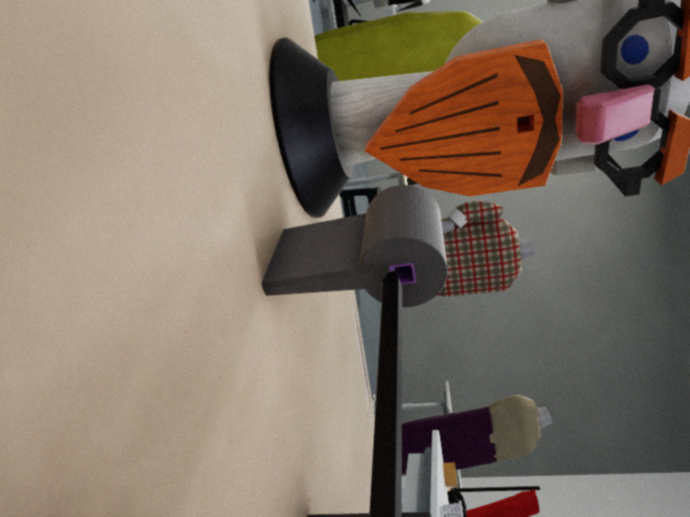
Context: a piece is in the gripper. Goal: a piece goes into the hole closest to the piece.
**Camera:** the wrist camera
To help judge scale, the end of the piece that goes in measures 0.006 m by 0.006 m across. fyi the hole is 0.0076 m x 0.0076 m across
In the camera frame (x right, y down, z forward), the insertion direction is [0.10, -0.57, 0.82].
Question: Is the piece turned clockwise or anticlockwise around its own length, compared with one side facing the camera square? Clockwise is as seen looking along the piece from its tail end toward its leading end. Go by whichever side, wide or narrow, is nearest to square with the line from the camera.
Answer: Anticlockwise
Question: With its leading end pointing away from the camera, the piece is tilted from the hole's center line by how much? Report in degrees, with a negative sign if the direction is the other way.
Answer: -1.5
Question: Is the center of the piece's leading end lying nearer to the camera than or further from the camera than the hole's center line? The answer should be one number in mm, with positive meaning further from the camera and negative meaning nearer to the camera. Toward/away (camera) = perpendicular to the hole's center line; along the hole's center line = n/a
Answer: -1.6
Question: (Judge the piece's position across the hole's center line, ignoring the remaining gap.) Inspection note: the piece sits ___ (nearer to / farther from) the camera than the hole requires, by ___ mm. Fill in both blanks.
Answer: Nearer to, 1.6 mm
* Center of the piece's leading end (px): (392, 274)
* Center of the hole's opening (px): (402, 274)
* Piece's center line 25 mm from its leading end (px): (391, 319)
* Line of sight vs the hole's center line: 36.5°
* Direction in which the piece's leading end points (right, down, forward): [0.10, -0.59, 0.80]
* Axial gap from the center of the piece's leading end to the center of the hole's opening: 2.1 mm
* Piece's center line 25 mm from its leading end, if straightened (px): (391, 318)
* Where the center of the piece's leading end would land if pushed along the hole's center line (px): (393, 270)
